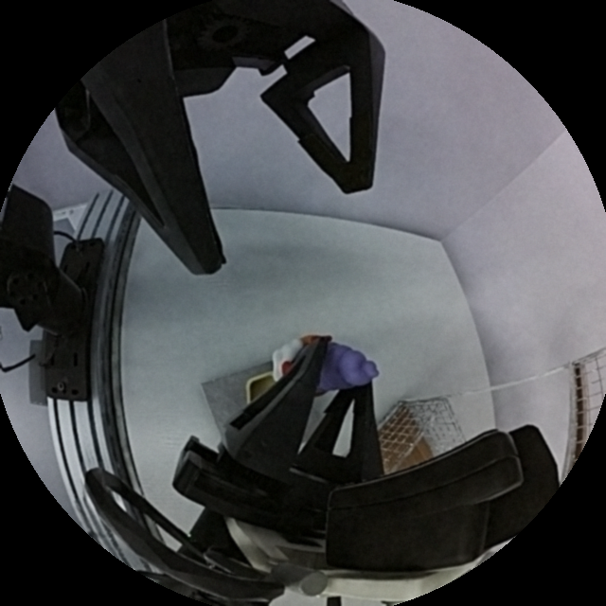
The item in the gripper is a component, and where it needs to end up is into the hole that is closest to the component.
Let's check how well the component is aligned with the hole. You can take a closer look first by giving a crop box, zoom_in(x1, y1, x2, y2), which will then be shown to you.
zoom_in(210, 250, 410, 450)
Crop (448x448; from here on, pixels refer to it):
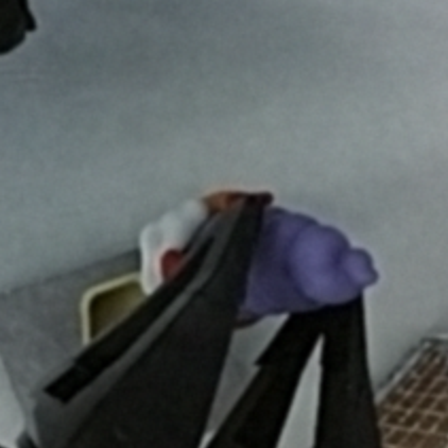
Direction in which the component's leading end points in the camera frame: [-0.35, 0.26, 0.90]

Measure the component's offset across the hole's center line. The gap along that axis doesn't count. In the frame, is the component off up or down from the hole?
up

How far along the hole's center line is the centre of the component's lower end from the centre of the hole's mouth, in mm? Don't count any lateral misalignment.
Hard to tell when looking along the axis: probably 13 to 37 mm. A look from the side would settle it.

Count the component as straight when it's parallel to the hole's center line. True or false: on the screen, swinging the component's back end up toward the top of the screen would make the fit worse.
False

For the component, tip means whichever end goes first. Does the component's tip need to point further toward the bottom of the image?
Yes
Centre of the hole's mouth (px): [132, 325]

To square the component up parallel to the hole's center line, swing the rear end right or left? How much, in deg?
Left, 1°
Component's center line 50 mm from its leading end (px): [233, 258]

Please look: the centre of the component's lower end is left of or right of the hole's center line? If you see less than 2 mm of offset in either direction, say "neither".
Right

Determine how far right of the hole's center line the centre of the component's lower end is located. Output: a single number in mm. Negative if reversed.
+16.1
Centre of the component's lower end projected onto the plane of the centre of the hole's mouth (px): [168, 265]
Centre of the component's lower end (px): [185, 258]
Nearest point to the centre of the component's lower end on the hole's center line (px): [145, 326]
